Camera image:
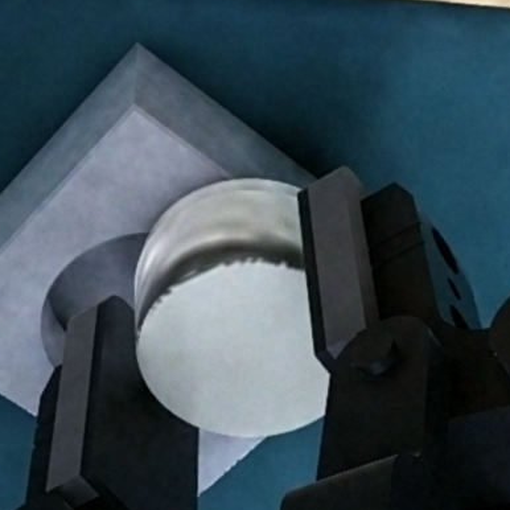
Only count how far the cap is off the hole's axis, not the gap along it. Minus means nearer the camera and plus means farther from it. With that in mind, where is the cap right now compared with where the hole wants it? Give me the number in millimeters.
-11 mm
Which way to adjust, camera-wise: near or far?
Far.
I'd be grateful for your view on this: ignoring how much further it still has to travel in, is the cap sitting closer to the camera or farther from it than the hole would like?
closer
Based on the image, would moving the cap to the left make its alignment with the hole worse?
No
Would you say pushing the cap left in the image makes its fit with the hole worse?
No
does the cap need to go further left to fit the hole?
yes
